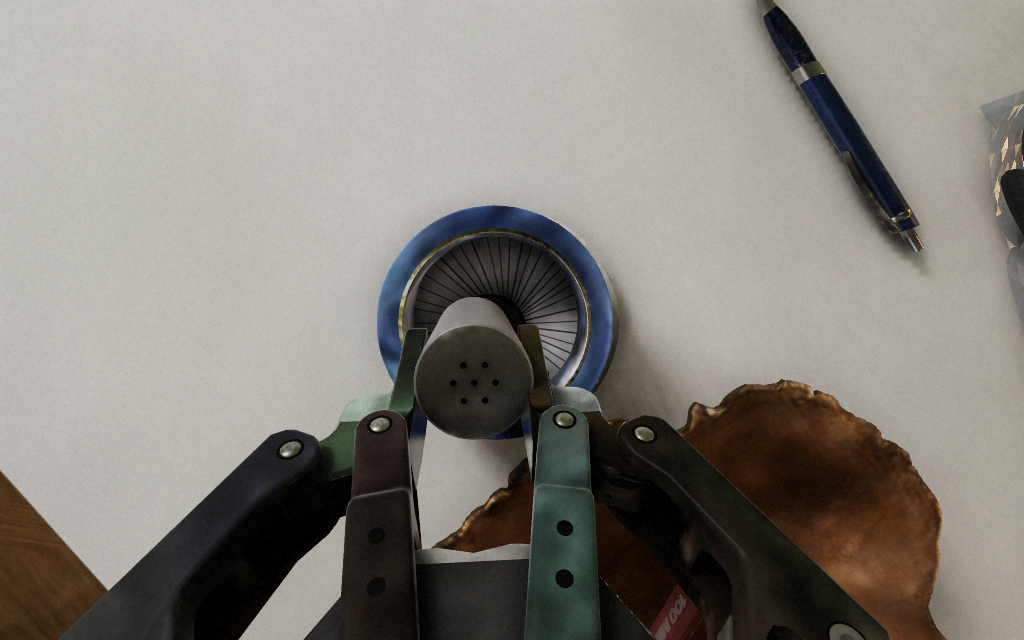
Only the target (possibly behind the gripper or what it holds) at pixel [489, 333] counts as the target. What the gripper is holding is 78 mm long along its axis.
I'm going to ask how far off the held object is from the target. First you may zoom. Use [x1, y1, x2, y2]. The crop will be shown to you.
[370, 230, 560, 420]
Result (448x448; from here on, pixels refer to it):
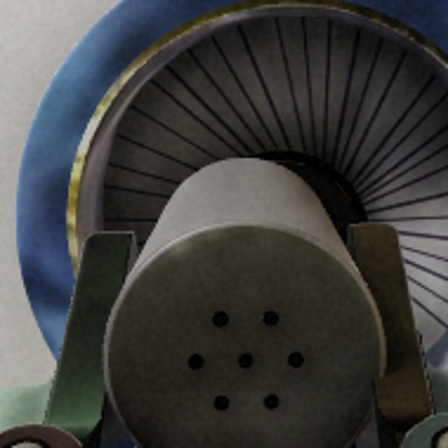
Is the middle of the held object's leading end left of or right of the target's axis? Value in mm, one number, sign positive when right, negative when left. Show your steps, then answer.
Leading end at [244, 244], target at [281, 242]
Gap along the axis ≈ 2.2 mm
Pushed straight on, it lands at [245, 242]
Its miss has a component of 35.6 px left
Scale that way ≈ 5.47 px/mm
Offset = 35.6 / 5.47 = 6.5 mm
So: -6.5
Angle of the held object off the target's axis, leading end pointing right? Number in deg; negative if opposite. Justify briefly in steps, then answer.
Leading end at [244, 244]
50 mm back along its center line: [245, 304]
If it were straight, that would be at [225, 292]
The difference has a component of 19.9 px right
At about 7.38 px/mm, that's 19.9 / 7.38 = 2.7 mm
Its back end leans asin(2.7 / 50) = 3° that way, so its leading end points left
So: -3
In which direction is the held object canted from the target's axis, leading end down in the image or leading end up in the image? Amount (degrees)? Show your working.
Leading end at [244, 244]
50 mm back along its center line: [245, 304]
If it were straight, that would be at [225, 292]
The difference has a component of 12.9 px down in the image
At about 7.27 px/mm, that's 12.9 / 7.27 = 1.8 mm
Its back end leans asin(1.8 / 50) = 2° that way, so its leading end points up in the image
So: Up, 2 degrees
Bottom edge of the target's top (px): [281, 323]
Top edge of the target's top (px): [280, 161]
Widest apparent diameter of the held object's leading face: 174 px
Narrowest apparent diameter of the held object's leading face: 170 px
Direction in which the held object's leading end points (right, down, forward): [-0.08, -0.14, 0.99]
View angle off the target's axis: 7 degrees
